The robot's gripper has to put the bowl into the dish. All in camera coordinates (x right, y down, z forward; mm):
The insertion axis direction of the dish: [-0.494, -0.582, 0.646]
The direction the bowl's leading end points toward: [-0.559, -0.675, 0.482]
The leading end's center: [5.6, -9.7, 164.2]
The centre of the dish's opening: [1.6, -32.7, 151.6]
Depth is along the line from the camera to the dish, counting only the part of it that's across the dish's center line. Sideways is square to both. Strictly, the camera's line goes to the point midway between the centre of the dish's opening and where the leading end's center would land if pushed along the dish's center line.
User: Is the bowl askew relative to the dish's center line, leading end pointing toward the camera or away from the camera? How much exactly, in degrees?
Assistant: 11 degrees toward

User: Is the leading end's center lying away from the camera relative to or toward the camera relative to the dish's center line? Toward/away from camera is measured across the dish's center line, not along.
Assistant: Away

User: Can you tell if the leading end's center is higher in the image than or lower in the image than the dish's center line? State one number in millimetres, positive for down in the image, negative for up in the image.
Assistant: +15.0

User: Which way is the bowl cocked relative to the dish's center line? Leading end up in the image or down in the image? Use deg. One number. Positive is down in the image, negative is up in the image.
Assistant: -2
